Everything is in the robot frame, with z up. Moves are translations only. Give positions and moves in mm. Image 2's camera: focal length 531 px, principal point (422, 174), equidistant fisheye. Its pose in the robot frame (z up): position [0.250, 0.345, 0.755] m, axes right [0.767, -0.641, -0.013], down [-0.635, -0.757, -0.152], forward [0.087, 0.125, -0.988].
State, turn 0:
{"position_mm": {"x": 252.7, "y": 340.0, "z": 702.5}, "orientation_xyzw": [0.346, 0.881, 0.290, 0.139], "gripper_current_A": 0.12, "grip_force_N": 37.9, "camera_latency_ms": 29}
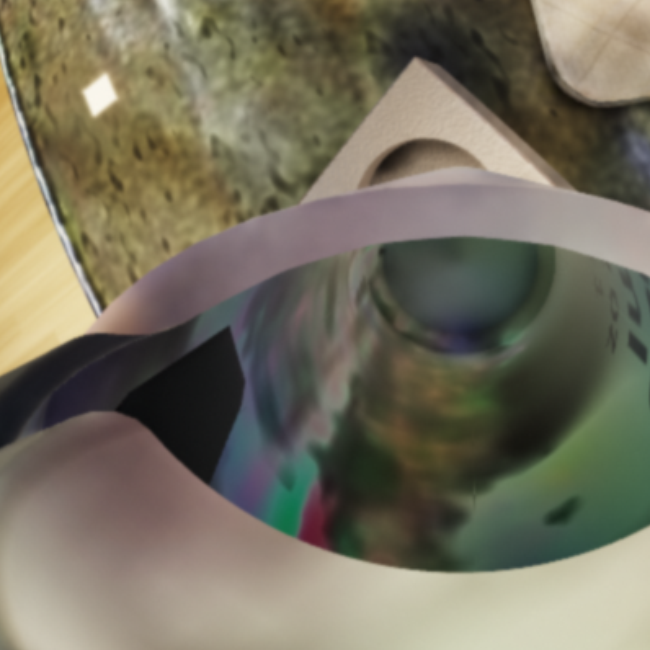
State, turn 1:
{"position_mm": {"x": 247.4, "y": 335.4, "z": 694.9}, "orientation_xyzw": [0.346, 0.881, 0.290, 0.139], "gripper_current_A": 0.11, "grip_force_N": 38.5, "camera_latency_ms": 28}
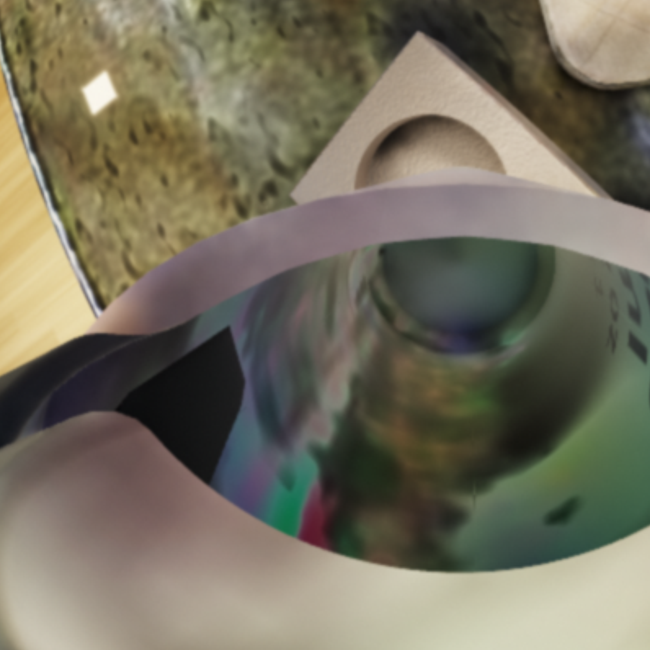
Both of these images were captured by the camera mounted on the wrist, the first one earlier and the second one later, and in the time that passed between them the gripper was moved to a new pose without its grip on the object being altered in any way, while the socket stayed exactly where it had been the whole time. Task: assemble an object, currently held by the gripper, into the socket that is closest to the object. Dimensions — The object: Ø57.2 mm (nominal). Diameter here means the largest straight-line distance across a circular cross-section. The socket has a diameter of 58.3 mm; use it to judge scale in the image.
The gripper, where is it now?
{"x": 247.4, "y": 335.4, "z": 694.9}

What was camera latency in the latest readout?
28 ms
